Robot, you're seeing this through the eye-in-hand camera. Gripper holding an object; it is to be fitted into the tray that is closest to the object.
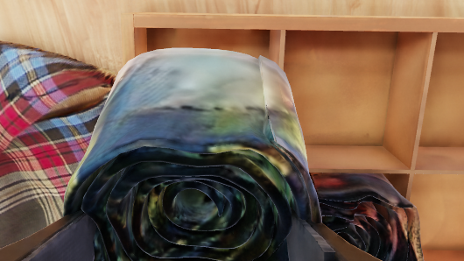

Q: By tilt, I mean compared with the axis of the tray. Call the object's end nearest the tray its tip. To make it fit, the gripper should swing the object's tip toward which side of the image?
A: Left
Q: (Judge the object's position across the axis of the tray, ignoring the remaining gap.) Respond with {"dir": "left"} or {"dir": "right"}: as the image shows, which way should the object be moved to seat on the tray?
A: {"dir": "right"}
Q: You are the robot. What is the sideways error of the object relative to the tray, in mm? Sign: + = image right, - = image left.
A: -1.1 mm
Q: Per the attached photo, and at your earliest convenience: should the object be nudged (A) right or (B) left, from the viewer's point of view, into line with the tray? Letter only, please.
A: A
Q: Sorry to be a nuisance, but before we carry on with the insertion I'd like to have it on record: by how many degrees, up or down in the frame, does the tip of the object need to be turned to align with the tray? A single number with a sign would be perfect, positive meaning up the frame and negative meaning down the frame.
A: -20.1°
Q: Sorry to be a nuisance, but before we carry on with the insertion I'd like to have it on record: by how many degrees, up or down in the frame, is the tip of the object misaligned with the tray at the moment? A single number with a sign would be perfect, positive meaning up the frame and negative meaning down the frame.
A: +20.1°
